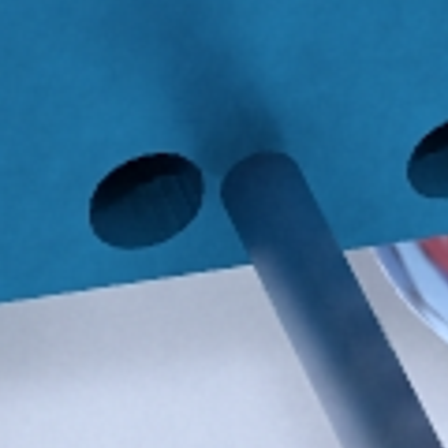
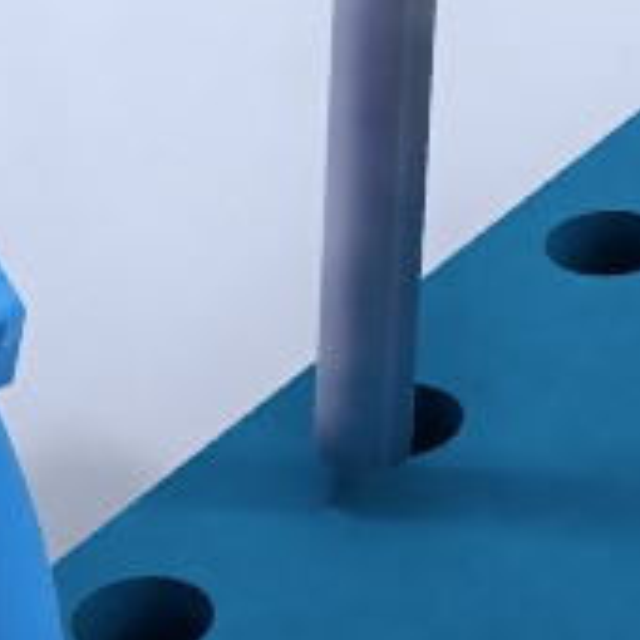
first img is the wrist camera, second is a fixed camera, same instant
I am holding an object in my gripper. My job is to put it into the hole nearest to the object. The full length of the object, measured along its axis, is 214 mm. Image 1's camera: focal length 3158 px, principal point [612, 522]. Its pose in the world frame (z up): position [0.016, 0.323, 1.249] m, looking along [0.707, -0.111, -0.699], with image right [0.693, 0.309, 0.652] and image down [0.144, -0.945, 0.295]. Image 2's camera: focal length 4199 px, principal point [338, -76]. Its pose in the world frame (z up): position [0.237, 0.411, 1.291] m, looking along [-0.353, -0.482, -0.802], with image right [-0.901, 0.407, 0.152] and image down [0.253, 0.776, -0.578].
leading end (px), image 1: [260, 184]
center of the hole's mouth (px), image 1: [147, 201]
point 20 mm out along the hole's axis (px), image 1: [241, 402]
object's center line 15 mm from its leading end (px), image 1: [326, 310]
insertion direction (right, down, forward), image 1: [-0.40, -0.74, 0.54]
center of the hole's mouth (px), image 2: [390, 418]
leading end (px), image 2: [361, 446]
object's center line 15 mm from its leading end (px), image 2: [381, 238]
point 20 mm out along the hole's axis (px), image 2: [366, 139]
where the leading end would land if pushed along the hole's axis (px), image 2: [365, 489]
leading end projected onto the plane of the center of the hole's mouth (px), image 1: [245, 154]
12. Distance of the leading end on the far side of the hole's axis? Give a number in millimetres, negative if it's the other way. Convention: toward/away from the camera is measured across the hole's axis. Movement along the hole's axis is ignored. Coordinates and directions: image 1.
0.0
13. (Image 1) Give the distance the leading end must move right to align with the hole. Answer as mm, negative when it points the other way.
-7.8
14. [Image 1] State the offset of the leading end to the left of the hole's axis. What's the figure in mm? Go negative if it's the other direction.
-7.8
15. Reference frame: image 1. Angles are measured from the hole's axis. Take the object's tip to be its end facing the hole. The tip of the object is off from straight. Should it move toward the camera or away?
toward
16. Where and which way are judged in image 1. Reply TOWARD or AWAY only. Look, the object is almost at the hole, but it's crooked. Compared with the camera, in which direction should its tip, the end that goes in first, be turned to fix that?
TOWARD
